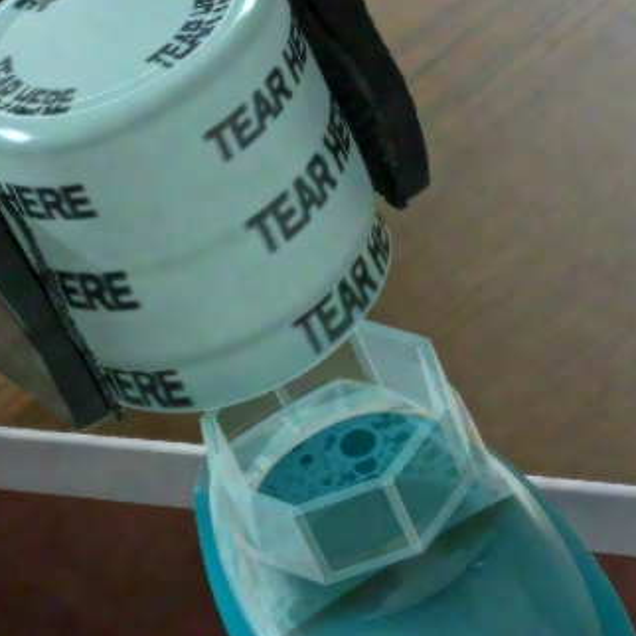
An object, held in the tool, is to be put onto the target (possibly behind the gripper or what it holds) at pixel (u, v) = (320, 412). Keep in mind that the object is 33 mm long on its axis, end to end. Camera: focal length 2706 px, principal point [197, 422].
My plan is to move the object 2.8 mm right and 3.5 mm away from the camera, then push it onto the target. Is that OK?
Not yet. Swing the object's top 6 deg toward the camera, pivoting on its lower end. Then make that move, and push it straight on.
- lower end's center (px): [235, 302]
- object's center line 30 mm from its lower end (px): [113, 48]
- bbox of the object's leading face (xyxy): [80, 192, 395, 420]
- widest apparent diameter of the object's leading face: 338 px
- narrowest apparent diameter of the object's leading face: 194 px
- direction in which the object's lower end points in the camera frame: [0.36, 0.71, 0.60]
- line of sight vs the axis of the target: 46 deg
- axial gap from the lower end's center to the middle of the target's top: 21.1 mm
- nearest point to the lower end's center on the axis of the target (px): [252, 267]
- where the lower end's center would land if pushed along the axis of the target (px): [305, 447]
